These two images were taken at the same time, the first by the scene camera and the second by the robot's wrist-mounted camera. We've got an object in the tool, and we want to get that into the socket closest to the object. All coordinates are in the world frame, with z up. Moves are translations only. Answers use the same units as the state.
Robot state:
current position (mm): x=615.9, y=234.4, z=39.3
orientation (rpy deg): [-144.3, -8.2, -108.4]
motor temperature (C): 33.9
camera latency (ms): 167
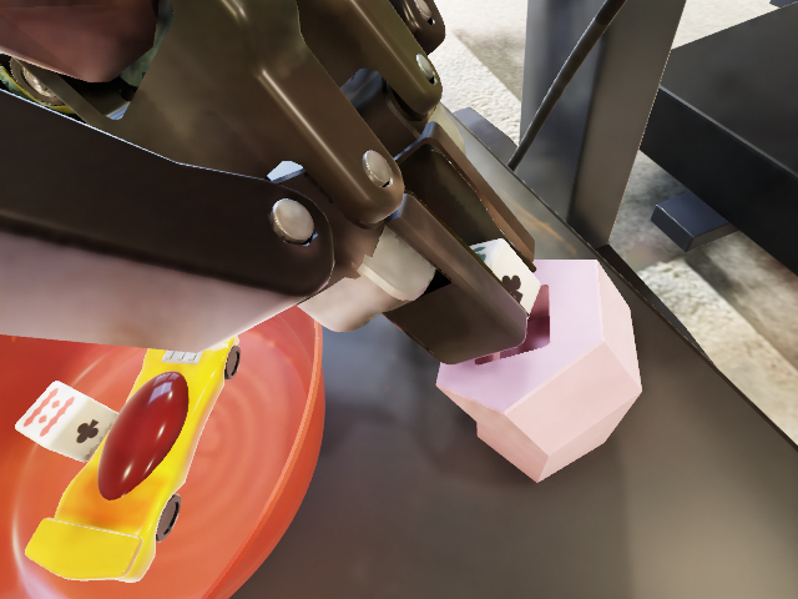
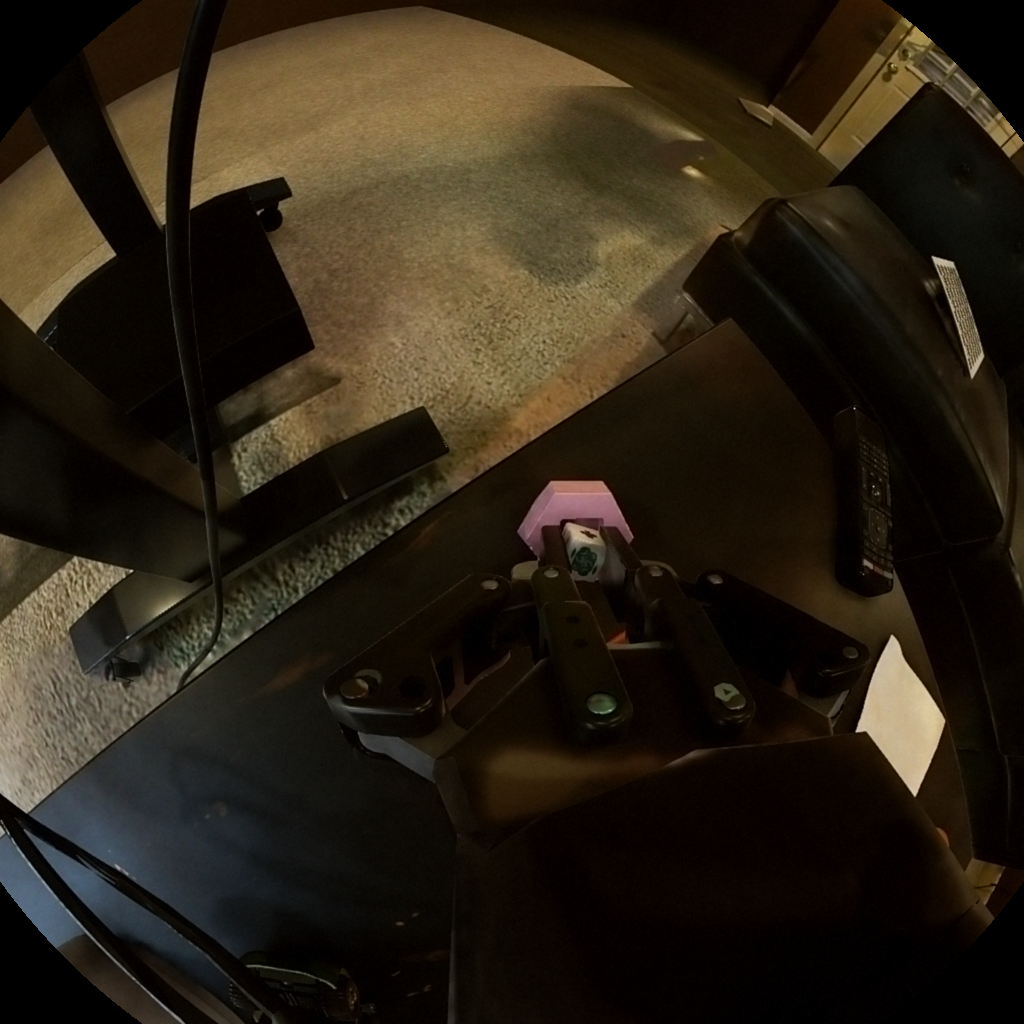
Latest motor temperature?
33.9 C
